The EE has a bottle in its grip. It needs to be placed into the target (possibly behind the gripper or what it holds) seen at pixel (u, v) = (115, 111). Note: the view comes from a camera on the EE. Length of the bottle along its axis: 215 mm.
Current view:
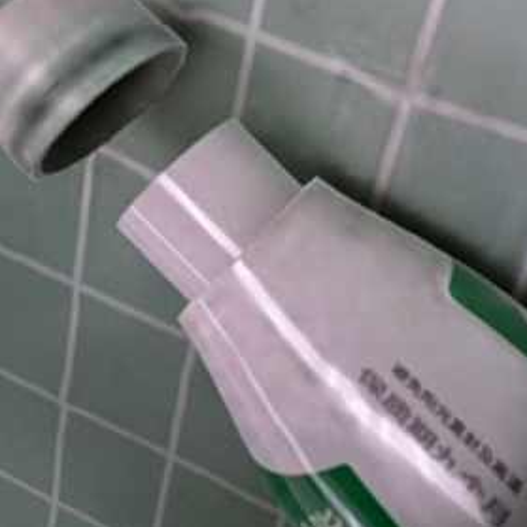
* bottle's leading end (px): x=178, y=171
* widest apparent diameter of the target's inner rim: 183 px
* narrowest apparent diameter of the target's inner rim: 40 px
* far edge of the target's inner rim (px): x=127, y=123
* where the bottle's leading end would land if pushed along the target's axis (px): x=117, y=112
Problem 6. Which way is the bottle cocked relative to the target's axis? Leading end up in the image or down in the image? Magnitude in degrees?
up, 1°
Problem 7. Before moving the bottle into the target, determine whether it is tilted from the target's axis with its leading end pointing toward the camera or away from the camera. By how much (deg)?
away, 1°
